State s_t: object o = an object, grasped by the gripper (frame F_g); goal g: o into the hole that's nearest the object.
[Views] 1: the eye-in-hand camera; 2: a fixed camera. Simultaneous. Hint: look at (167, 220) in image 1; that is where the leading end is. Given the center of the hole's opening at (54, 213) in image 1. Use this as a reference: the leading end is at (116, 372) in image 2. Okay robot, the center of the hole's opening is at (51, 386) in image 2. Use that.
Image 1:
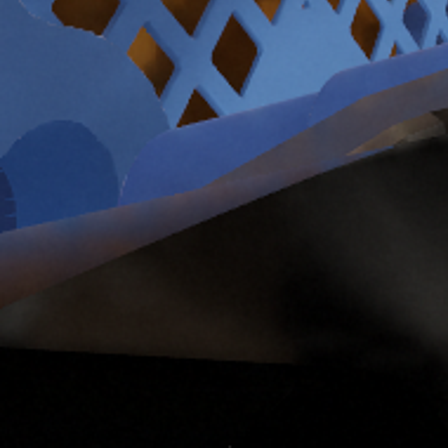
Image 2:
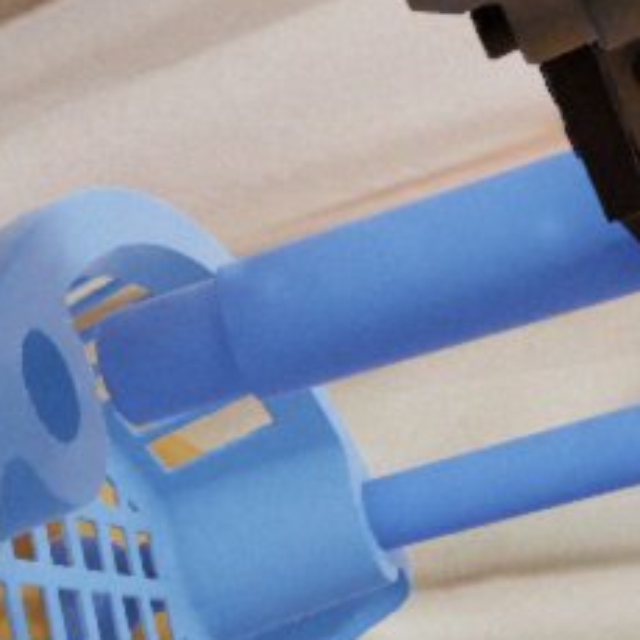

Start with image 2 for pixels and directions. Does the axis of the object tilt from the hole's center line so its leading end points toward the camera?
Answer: Yes
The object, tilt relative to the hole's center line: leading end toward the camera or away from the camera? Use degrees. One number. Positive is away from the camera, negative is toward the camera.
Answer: -3
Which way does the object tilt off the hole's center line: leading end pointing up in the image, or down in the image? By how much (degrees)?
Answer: Up, 1°
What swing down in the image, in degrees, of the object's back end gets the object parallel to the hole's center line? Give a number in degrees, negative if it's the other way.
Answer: -1
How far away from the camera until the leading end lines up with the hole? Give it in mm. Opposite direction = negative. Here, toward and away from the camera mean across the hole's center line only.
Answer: 2.9
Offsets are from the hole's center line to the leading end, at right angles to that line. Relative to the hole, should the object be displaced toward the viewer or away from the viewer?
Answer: Away from the viewer
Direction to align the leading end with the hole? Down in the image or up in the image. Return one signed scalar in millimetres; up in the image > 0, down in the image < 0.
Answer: 1.3
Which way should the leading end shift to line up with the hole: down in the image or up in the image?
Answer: Up
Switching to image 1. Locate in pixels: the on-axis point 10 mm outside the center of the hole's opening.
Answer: (146, 193)
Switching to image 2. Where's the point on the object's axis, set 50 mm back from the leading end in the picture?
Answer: (443, 270)
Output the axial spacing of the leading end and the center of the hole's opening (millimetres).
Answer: 12.2 mm
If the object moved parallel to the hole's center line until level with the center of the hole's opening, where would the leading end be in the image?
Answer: (47, 396)
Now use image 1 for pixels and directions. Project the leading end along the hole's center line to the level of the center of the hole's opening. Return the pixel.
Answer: (55, 245)
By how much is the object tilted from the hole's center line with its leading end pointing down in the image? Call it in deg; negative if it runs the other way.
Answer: 2
